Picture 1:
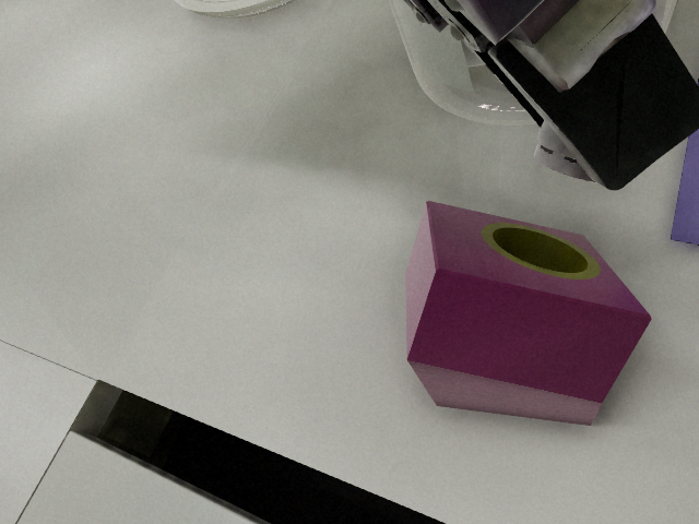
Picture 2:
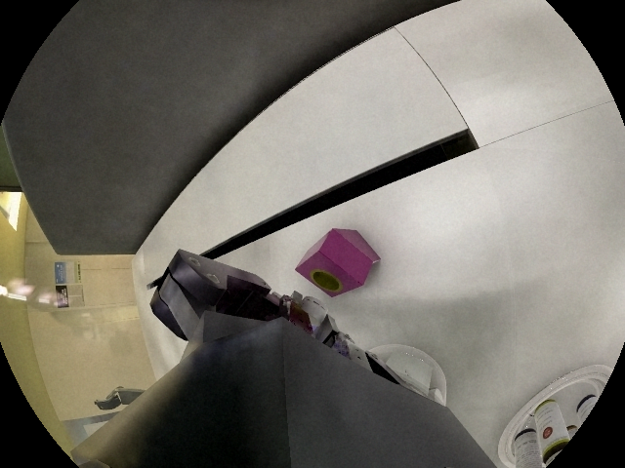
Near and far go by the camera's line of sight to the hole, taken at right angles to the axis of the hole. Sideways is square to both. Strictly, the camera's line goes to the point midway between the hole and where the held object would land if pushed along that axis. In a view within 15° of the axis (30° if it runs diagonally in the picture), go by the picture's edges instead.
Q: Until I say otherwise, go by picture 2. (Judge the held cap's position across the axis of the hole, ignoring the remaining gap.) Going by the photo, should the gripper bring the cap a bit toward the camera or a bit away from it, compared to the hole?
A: A bit toward the camera, 2.9 mm.
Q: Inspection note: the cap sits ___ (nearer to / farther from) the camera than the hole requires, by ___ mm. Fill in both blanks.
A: Farther from, 2.9 mm
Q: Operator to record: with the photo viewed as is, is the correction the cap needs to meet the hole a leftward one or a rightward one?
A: Leftward
